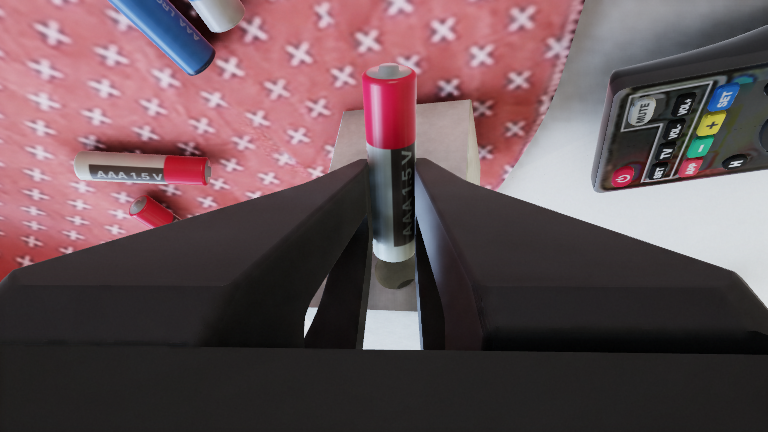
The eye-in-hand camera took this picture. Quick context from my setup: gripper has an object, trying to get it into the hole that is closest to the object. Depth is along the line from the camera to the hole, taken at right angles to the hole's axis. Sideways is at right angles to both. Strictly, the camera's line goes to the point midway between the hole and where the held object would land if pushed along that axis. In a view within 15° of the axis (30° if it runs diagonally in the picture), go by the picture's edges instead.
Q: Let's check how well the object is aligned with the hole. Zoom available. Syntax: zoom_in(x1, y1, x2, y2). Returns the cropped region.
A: zoom_in(190, 70, 460, 340)
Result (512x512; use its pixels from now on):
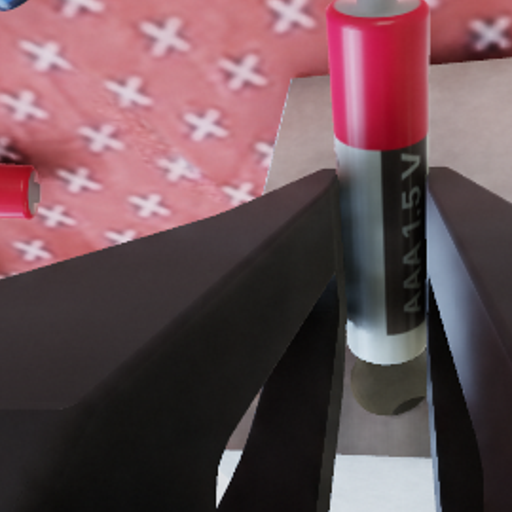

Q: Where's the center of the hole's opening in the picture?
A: (391, 376)

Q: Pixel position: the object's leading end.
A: (387, 341)

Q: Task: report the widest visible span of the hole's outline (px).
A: 86 px

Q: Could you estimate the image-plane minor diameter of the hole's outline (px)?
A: 75 px

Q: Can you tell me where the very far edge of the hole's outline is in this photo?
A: (374, 343)

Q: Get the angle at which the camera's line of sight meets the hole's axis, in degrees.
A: 30 degrees

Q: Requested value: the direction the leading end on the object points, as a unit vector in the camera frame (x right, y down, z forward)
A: [0.04, 0.82, 0.58]

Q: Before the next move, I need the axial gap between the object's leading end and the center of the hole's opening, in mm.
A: 4.5 mm

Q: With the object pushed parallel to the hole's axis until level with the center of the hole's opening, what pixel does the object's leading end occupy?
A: (396, 357)

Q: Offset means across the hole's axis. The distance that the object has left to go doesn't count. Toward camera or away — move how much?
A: 2.1 mm toward the camera.

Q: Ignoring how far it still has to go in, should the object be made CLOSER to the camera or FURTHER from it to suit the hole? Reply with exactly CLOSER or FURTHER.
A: CLOSER

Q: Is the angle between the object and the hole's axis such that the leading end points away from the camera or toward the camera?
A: Toward

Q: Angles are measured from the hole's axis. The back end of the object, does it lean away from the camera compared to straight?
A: Yes
